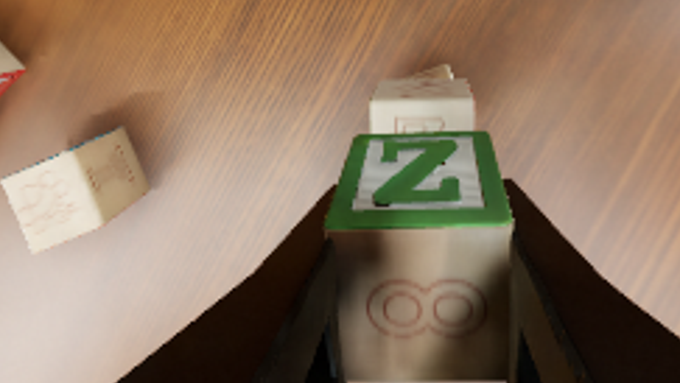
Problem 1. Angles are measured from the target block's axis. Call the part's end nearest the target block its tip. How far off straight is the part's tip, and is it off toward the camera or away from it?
10°, toward the camera

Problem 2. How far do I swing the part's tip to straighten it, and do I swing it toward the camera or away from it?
10°, away from the camera

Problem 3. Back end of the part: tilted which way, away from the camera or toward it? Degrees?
Away from the camera, 10°
